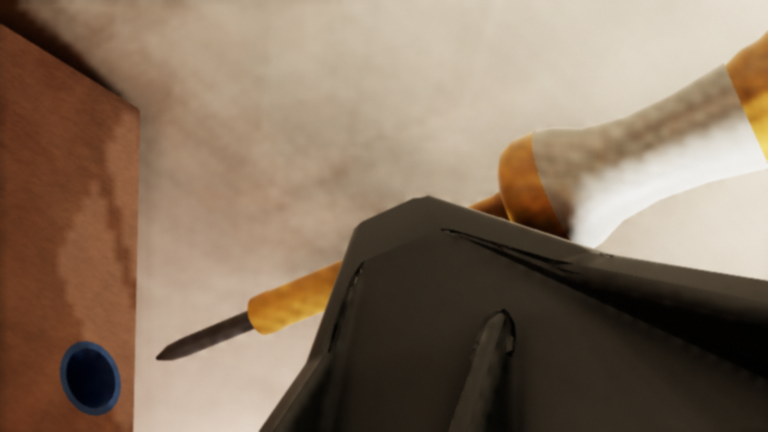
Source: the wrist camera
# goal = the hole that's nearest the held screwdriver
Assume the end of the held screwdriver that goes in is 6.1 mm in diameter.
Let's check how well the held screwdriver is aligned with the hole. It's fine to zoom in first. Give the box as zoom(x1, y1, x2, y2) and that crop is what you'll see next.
zoom(0, 72, 360, 432)
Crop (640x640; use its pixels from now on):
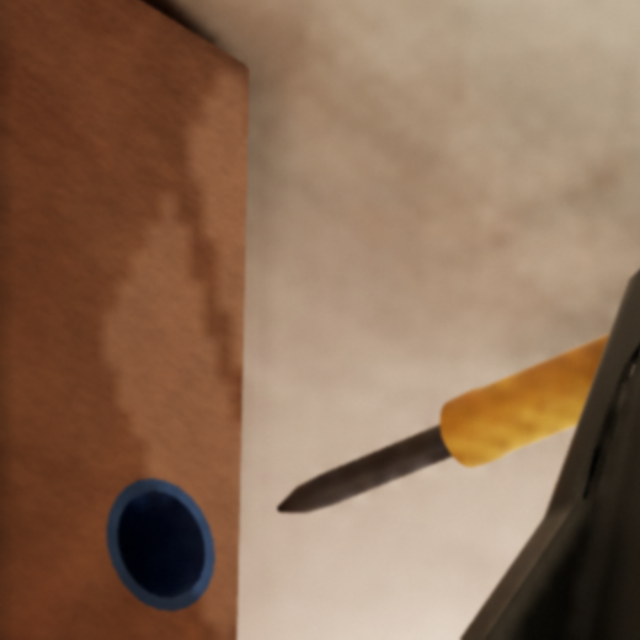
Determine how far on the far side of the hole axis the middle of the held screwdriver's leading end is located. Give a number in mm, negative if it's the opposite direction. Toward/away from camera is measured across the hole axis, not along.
12.2
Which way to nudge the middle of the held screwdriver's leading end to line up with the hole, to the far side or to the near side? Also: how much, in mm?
near side, 12.2 mm
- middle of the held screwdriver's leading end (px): (279, 509)
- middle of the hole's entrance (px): (162, 543)
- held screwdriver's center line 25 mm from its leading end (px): (501, 417)
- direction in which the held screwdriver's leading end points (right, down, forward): [-0.83, 0.37, 0.41]
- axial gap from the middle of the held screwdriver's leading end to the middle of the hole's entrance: 2.0 mm
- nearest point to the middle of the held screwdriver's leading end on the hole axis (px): (179, 536)
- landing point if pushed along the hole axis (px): (263, 515)
